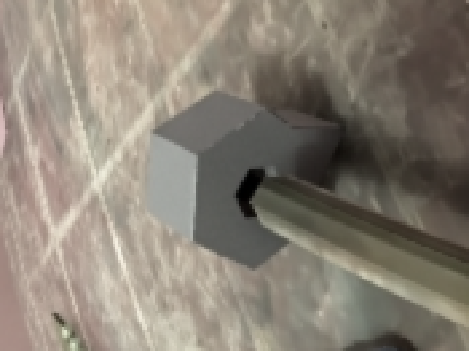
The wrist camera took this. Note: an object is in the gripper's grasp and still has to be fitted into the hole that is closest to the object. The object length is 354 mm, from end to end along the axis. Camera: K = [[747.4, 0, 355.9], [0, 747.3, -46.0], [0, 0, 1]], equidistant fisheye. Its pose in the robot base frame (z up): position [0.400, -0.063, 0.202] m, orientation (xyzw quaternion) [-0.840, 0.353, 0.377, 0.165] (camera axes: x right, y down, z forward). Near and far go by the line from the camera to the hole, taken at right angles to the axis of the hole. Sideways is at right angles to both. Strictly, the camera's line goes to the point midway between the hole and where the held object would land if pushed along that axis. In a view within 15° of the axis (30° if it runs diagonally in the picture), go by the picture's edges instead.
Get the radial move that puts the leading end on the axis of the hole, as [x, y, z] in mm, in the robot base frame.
[-0.8, -0.8, -1.4]
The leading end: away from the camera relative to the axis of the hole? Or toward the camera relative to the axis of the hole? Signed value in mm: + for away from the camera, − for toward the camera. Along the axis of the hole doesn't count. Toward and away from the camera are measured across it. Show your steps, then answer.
Leading end at (272, 197), hole at (259, 192)
Gap along the axis ≈ 10.4 mm
Pushed straight in, it lands at (256, 190)
Its miss has a component of 3.5 px toward the camera
Scale that way ≈ 2.0 px/mm
Offset = 3.5 / 2.0 = 1.8 mm
So: -1.8
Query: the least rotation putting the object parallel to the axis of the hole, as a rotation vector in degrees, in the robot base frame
[-1, -1, 0]
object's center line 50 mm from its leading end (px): (361, 240)
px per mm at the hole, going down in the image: 2.5
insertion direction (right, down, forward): [-0.66, -0.04, 0.75]
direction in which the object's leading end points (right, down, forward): [-0.67, -0.04, 0.74]
